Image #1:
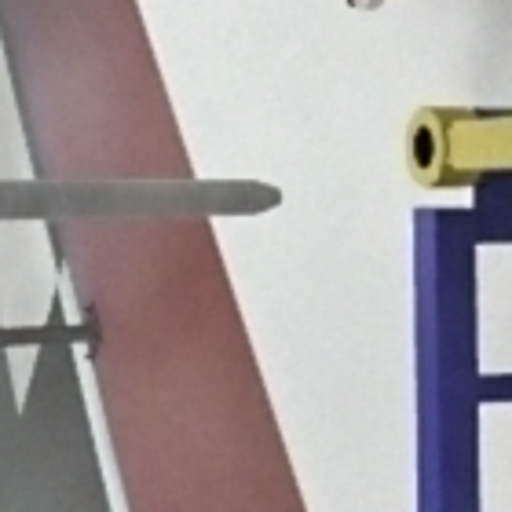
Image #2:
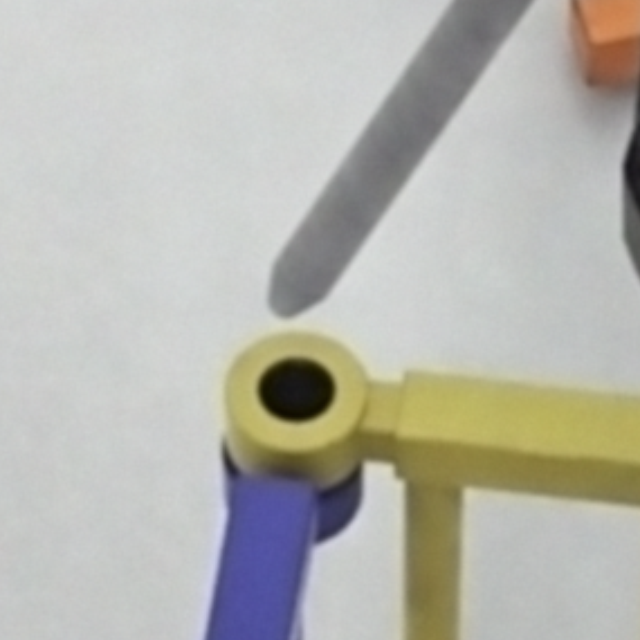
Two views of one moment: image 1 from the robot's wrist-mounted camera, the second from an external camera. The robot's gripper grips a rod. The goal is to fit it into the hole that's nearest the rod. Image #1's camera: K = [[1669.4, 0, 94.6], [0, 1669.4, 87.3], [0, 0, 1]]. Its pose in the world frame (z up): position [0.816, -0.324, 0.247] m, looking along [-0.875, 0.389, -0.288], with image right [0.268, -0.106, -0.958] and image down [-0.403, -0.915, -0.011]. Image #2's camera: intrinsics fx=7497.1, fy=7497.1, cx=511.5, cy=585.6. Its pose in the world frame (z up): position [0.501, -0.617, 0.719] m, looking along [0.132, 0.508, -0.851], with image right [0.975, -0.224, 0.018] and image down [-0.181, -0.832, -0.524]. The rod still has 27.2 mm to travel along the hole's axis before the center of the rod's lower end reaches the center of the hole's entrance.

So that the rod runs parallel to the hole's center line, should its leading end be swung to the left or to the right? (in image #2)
Right
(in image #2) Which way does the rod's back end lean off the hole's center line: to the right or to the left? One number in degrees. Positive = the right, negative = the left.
20
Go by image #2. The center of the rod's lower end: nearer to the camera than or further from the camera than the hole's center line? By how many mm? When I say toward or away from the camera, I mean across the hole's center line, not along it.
Nearer, 8 mm
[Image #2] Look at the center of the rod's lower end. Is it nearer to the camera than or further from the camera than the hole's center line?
Nearer
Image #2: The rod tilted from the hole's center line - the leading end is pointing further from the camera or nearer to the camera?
Further
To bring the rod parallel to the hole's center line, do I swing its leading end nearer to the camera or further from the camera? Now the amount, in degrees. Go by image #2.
Nearer, 3°
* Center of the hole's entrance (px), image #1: (423, 147)
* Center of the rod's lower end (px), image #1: (275, 197)
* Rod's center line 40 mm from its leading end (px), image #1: (79, 199)
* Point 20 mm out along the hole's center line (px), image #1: (314, 147)
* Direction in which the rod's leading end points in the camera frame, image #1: [0.80, 0.03, 0.60]
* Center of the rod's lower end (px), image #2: (283, 303)
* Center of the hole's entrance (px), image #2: (296, 389)
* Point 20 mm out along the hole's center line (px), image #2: (295, 273)
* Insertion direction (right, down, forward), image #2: [-0.02, 0.52, 0.85]
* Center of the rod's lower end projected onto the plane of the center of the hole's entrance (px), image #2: (286, 461)
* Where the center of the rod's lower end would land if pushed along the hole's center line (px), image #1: (424, 195)
